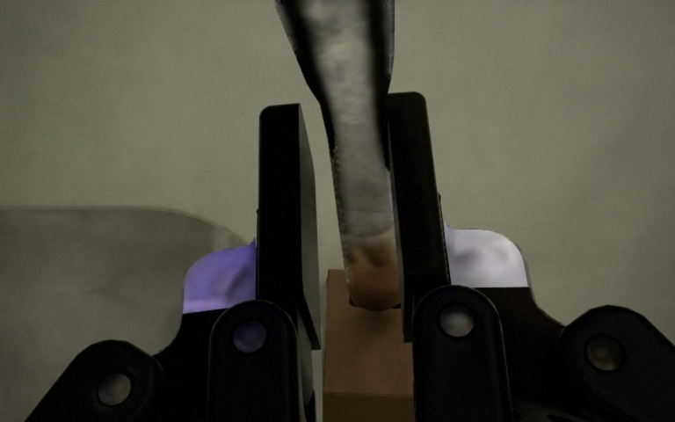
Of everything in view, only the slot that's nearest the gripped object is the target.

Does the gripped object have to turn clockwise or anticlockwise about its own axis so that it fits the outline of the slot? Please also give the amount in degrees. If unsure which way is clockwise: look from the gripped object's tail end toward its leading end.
clockwise, 5°
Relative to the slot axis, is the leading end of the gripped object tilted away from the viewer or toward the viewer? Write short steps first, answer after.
Leading end at [379, 306]
50 mm back along its center line: [370, 239]
If it were straight, that would be at [391, 197]
The difference has a component of 40.2 px toward the viewer
At about 3.38 px/mm, that's 40.2 / 3.38 = 11.9 mm
Its tail end leans asin(11.9 / 50) = 14° that way, so its leading end points away from the viewer
Final answer: away
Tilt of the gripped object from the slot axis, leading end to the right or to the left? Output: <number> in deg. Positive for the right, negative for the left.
4
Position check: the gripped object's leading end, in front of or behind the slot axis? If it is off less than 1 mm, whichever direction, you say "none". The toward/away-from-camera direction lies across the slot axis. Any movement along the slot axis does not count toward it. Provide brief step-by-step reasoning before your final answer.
Leading end at [379, 306], slot at [378, 298]
Gap along the axis ≈ 3.5 mm
Pushed straight in, it lands at [378, 312]
Its miss has a component of 13.3 px toward the viewer
Scale that way ≈ 2.94 px/mm
Offset = 13.3 / 2.94 = 4.5 mm
Final answer: in front
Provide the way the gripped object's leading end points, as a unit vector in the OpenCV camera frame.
[0.09, 0.42, 0.91]
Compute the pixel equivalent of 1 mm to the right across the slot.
3.4
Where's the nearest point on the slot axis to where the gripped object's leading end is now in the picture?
[379, 292]
